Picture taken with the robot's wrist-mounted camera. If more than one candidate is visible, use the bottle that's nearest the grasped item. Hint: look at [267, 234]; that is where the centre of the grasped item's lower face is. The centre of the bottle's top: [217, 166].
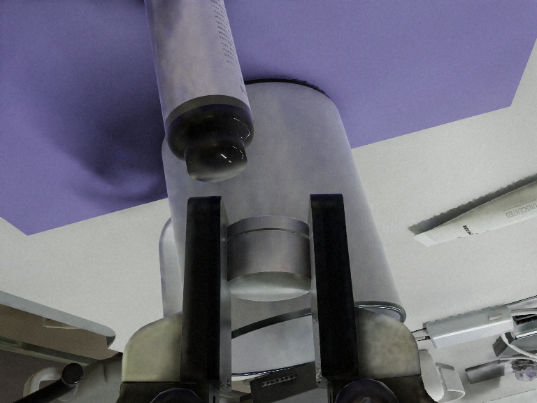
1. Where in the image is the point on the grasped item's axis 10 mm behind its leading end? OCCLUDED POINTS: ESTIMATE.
[269, 273]

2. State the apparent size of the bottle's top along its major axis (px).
61 px

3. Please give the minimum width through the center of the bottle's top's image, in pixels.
32 px

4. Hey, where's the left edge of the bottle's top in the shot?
[187, 172]

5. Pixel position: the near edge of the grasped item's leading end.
[264, 214]

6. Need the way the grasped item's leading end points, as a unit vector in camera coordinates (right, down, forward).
[-0.03, -0.89, 0.46]

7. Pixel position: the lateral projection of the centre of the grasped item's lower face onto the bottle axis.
[234, 248]

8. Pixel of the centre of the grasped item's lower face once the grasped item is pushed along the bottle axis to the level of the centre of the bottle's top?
[248, 150]

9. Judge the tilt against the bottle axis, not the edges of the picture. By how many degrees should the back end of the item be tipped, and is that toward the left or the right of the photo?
10°, toward the right.

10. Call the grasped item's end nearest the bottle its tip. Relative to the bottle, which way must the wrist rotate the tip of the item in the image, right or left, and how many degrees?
Left, 10 degrees

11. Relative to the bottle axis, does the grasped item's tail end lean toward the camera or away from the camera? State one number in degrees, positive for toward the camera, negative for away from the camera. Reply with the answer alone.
0

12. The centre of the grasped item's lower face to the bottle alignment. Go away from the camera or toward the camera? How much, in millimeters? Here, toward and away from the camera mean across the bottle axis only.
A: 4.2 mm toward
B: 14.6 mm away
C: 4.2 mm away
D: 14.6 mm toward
C

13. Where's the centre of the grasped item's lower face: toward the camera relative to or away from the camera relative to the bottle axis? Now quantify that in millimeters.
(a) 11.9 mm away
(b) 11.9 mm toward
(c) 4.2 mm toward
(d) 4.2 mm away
c

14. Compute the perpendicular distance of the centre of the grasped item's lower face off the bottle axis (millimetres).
9.6 mm
